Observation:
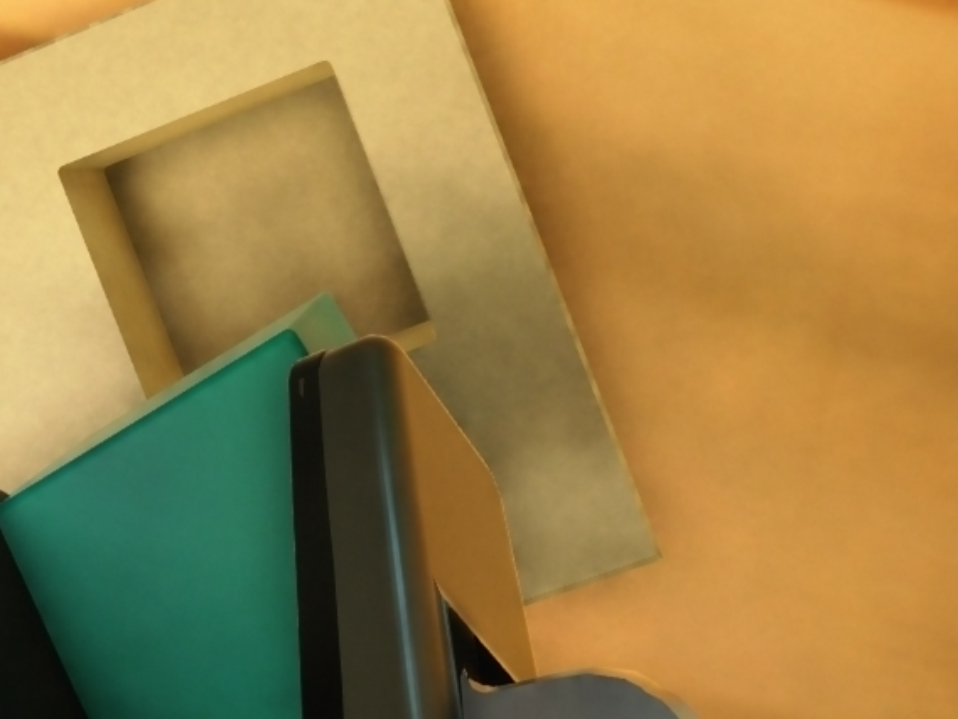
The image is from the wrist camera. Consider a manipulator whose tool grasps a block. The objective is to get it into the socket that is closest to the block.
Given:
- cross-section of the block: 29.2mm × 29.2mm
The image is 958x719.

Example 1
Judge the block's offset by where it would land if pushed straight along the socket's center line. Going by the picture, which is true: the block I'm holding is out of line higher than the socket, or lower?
lower
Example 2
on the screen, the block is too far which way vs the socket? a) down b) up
a
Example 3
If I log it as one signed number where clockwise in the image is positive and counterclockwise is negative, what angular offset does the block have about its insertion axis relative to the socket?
-11°
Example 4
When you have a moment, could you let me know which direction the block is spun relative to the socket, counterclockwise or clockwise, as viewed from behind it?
Counterclockwise
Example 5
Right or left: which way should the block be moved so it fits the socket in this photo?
left
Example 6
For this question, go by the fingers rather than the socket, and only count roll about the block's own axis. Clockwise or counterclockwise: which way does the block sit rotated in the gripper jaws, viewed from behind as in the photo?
Counterclockwise
